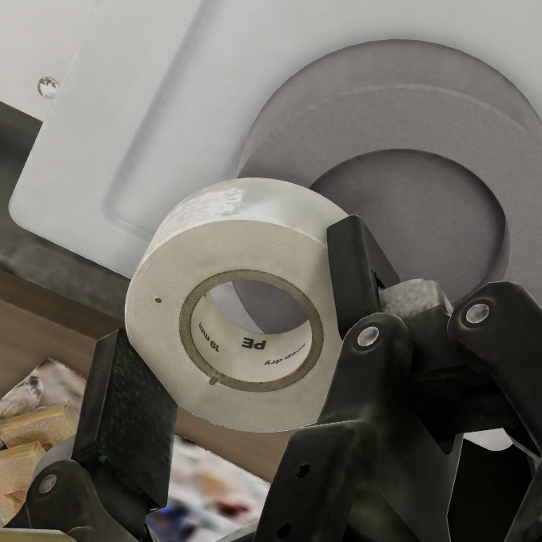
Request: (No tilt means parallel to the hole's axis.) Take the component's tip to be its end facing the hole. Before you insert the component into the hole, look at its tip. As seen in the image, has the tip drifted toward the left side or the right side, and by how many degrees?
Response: The right side, 3 degrees
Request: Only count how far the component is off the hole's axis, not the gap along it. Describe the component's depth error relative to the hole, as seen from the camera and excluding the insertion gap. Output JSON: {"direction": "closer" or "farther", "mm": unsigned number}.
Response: {"direction": "closer", "mm": 5.7}
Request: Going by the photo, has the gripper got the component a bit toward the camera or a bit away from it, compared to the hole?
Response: A bit toward the camera, 5.7 mm.
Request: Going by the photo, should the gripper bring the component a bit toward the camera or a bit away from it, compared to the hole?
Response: A bit away from the camera, 5.7 mm.
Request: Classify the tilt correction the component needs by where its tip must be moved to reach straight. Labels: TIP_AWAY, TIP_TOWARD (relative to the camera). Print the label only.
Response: TIP_TOWARD
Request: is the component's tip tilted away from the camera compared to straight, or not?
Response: yes
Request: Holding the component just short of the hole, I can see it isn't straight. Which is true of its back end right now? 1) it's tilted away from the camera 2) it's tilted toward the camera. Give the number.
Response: 2
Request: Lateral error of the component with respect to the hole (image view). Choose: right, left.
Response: Left
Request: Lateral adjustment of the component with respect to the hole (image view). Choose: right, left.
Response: Right
